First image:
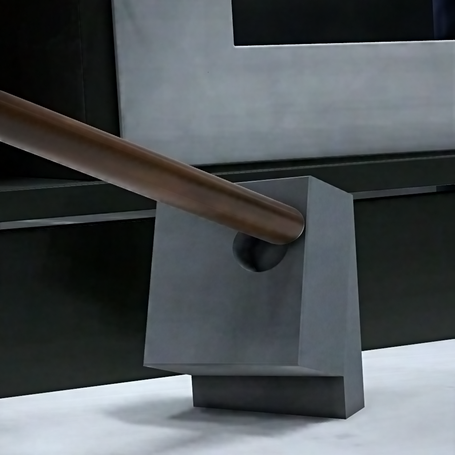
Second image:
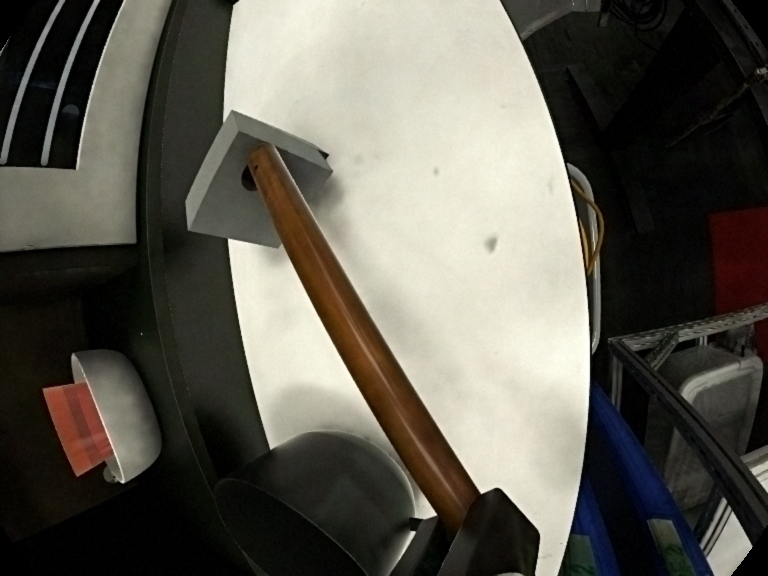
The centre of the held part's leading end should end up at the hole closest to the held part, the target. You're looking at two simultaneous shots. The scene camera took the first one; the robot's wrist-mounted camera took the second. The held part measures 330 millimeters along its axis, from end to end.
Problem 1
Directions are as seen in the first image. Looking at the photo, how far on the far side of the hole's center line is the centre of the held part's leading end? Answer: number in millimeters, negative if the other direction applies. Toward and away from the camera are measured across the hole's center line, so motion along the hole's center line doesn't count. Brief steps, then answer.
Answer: The first image: leading end at (285, 226), hole at (259, 245)
The second image: leading end at (260, 155), hole at (259, 174)
Let g be the gap along the axis, d the offset away from the first image's camera, and s the offset downward in the first image
s ≈ -8.5 mm
In the first image it looks -5.6 mm out along the axis: 0.58 g + 0.82 d + 0.01 s = -5.6
In the second image it looks 4.1 mm across the axis (right is positive): -0.93 d + 0.36 s = 4.1
Solving: g = 1.4 mm, d = -7.7 mm
Final answer: -7.7
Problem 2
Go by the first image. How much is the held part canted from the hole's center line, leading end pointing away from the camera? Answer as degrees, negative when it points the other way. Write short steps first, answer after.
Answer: If it were straight, the held part would be seen about 35° from end-on
It's seen about 34° from end-on
Its back end leans 35 - 34 = 1° towards the camera, so its leading end points away from the camera
Final answer: 1
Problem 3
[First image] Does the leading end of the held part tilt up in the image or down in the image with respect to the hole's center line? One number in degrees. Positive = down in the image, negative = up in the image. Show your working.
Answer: Leading end at (285, 226)
50 mm back along its center line: (195, 192)
If it were straight, that would be at (193, 190)
The difference has a component of 0.9 px down in the image
At about 3.48 px/mm, that's 0.9 / 3.48 = 0.3 mm
Its back end leans asin(0.3 / 50) = 0° that way
Final answer: 0
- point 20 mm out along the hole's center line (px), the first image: (224, 232)
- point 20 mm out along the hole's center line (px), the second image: (268, 196)
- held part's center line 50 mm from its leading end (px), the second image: (292, 217)
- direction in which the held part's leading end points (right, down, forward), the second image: [-0.50, -0.75, 0.44]
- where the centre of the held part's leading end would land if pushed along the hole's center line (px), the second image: (260, 154)
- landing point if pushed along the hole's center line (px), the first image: (287, 227)
